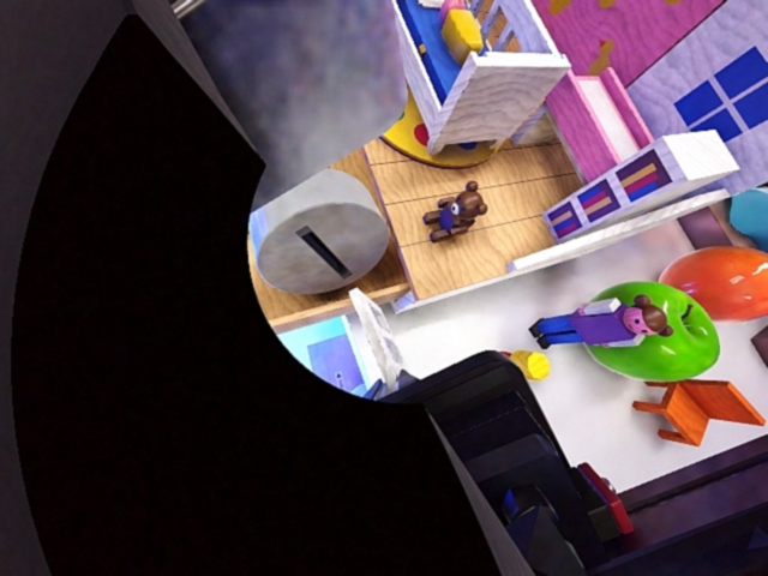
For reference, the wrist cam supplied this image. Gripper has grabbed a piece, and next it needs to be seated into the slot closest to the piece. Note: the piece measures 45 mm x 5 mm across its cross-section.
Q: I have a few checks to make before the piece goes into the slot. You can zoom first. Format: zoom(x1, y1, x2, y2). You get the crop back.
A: zoom(260, 210, 460, 410)
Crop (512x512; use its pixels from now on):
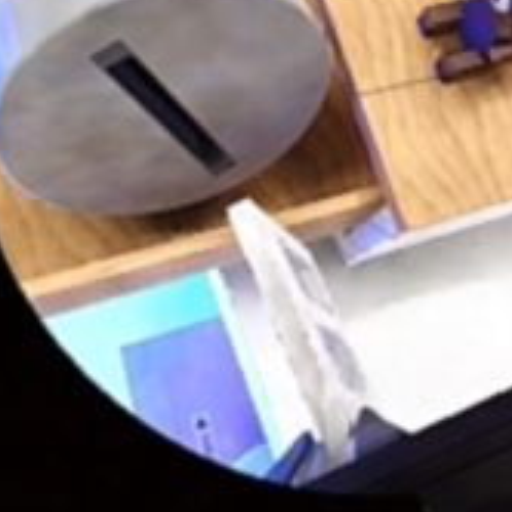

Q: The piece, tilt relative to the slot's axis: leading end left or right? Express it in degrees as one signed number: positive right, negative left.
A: -1

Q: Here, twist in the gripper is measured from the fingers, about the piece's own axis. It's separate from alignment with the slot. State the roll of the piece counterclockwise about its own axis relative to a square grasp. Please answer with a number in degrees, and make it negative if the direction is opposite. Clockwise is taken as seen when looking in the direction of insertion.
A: 0

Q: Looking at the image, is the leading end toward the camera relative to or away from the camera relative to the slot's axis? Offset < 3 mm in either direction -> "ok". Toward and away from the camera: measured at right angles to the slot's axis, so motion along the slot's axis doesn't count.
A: away

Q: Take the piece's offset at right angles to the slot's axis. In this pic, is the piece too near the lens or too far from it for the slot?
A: Too far

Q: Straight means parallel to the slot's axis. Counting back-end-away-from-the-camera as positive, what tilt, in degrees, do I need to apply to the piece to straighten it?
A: -5 degrees

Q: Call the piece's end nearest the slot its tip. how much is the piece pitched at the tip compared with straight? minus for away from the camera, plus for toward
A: +5°

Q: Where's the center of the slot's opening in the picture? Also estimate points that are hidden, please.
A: x=175, y=119

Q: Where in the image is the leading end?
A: x=272, y=232

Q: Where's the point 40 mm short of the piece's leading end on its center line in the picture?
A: x=346, y=401

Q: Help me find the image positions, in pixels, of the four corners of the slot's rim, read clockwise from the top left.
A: x=104, y=69, x=131, y=54, x=228, y=157, x=208, y=168

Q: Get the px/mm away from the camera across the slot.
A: 2.9

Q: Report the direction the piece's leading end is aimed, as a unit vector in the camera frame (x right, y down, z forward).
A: [-0.40, -0.83, 0.38]

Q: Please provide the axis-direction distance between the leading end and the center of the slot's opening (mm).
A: 26 mm

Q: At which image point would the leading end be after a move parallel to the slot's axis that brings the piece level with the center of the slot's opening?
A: x=235, y=145

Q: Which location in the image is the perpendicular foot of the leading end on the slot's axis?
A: x=211, y=215
